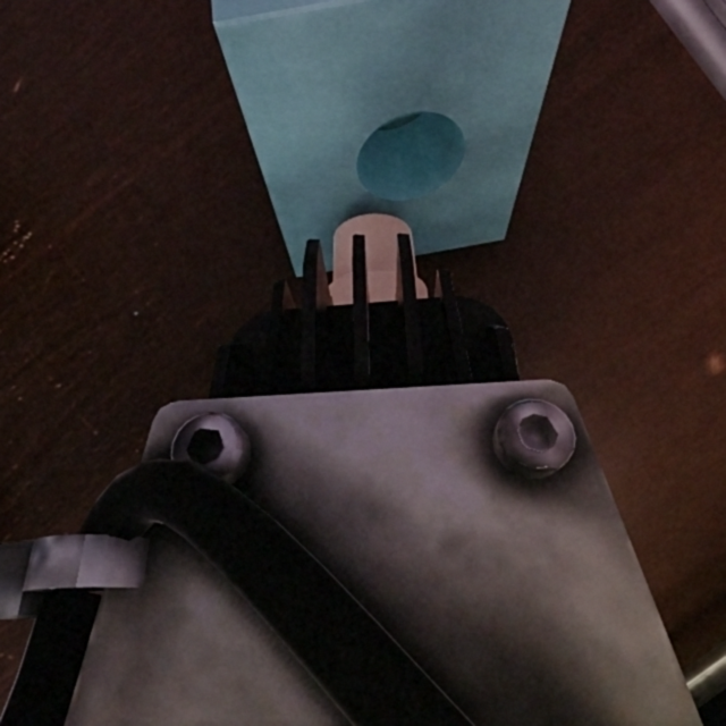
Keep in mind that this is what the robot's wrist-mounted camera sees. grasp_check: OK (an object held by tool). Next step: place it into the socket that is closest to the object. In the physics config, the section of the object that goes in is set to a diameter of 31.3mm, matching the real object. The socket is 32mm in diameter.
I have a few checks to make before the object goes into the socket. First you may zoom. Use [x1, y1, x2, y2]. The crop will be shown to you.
[140, 30, 490, 380]
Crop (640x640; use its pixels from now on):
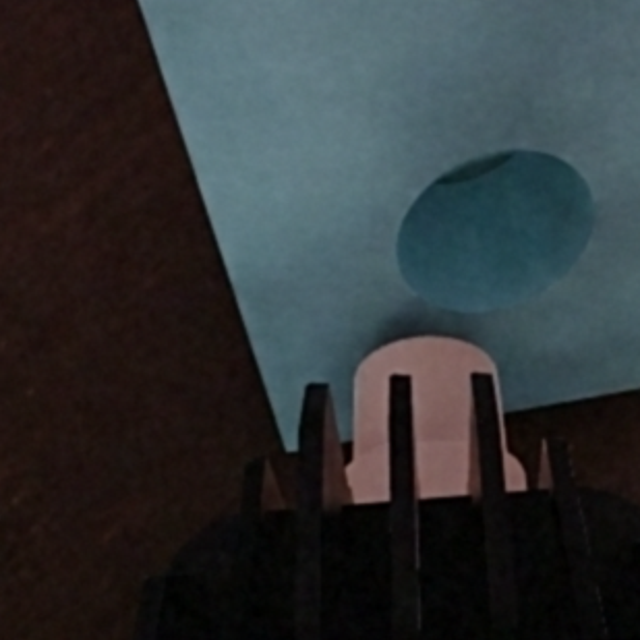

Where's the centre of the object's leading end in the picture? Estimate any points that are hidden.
(425, 374)

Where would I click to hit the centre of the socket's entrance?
(495, 238)

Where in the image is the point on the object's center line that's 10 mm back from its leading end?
(428, 426)

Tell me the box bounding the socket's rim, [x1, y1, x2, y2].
[396, 150, 594, 312]

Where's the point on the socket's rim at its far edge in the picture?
(507, 307)

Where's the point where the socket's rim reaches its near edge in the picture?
(480, 156)

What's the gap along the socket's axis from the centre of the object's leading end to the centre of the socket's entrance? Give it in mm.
8.9 mm

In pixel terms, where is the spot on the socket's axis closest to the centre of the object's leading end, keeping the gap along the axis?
(507, 280)

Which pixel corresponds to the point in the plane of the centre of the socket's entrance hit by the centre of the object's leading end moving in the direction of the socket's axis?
(416, 335)

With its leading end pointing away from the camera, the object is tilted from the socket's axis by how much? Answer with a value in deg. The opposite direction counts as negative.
-6

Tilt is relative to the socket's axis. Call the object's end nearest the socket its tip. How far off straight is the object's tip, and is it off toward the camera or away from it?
6°, toward the camera

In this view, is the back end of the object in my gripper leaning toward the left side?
Yes

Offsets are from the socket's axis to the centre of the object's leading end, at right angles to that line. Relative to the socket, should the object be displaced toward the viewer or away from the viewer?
Toward the viewer

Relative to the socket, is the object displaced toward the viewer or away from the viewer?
Away from the viewer
